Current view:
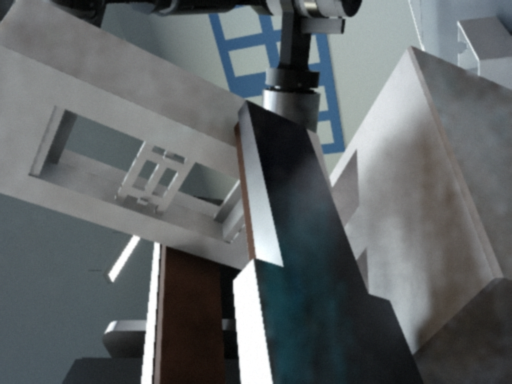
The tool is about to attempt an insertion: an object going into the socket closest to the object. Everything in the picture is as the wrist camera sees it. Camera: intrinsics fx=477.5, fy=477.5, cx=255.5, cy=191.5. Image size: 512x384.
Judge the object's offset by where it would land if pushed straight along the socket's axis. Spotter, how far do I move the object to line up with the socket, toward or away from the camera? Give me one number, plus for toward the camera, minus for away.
-8.8 mm
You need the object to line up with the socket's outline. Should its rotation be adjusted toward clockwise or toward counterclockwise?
It should be adjusted toward clockwise.
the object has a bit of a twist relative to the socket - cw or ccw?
ccw
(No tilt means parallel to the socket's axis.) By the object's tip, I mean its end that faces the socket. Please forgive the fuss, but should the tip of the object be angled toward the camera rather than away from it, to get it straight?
Yes
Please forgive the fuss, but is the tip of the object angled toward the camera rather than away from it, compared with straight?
No
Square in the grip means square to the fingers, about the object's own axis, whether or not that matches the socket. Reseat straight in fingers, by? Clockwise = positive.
+3°
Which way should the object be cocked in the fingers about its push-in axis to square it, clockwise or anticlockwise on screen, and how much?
clockwise, 3°
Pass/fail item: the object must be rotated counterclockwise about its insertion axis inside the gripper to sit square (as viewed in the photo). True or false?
False
